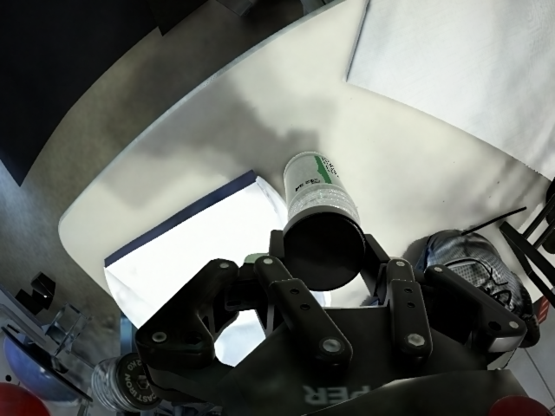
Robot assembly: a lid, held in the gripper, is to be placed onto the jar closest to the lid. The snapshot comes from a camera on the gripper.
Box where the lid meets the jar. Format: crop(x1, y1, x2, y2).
crop(250, 190, 400, 340)
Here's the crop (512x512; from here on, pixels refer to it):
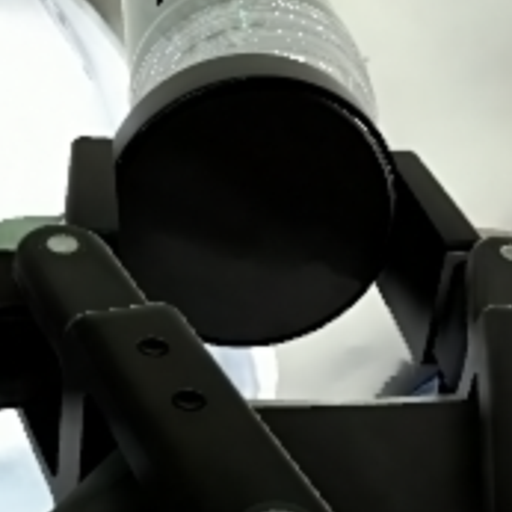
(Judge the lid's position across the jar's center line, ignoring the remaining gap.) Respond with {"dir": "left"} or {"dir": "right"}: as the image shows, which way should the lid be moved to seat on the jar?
{"dir": "right"}
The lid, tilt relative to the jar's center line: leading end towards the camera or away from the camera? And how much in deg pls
11° away
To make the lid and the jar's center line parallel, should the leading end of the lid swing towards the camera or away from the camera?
towards
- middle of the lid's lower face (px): (245, 189)
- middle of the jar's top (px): (265, 155)
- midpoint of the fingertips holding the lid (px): (239, 189)
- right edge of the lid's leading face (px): (382, 149)
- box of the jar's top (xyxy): [148, 49, 379, 247]
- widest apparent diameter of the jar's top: 235 px
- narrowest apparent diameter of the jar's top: 192 px
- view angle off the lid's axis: 26°
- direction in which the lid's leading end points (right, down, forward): [0.02, -0.29, 0.96]
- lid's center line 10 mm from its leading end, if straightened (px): (254, 224)
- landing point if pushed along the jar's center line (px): (238, 160)
